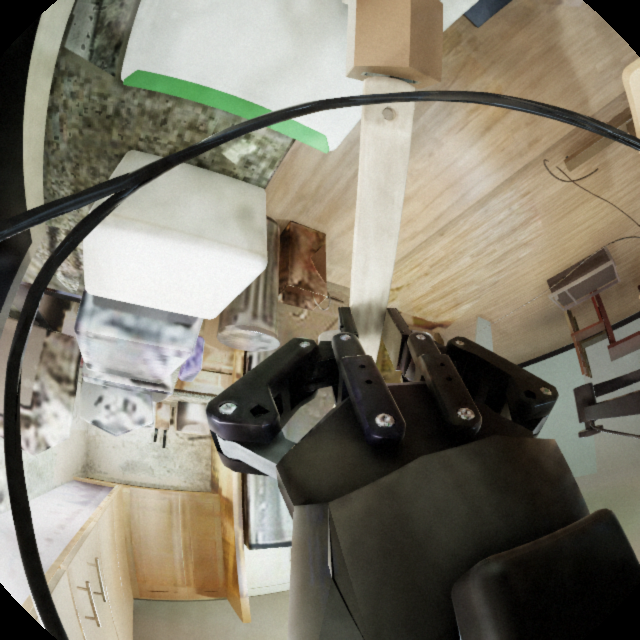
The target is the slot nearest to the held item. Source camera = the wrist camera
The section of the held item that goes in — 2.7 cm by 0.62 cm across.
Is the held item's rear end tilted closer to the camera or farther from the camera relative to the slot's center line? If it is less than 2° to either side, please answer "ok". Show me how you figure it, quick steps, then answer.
If it were straight, the held item would be seen about 75° from end-on
It's seen about 70° from end-on
Its rear end leans 75 - 70 = 5° closer to the camera, so its leading end points farther from the camera
Final answer: closer

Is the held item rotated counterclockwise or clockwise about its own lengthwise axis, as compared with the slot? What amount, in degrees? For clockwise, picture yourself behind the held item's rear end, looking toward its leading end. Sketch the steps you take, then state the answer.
Across its leading end, its midline runs from [371, 75] to [409, 82]
Matched to the slot, that would run from [371, 75] to [409, 82]
So it's rolled about 0°
Final answer: 0°

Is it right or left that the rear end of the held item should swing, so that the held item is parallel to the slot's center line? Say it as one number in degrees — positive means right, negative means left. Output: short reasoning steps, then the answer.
Leading end at [390, 78]
50 mm back along its center line: [385, 168]
If it were straight, that would be at [383, 167]
The difference has a component of 1.2 px right
At about 1.94 px/mm, that's 1.2 / 1.94 = 0.6 mm
Its rear end leans asin(0.6 / 50) = 1° that way, so its leading end points left
Final answer: -1

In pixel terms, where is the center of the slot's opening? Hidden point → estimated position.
[391, 77]

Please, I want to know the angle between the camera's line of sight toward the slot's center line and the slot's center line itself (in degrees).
75

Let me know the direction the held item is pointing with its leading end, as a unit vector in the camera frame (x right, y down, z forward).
[0.05, -0.87, -0.48]

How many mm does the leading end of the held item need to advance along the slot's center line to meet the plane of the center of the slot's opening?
2.0 mm

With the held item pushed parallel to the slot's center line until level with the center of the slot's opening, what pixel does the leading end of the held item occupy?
[390, 75]
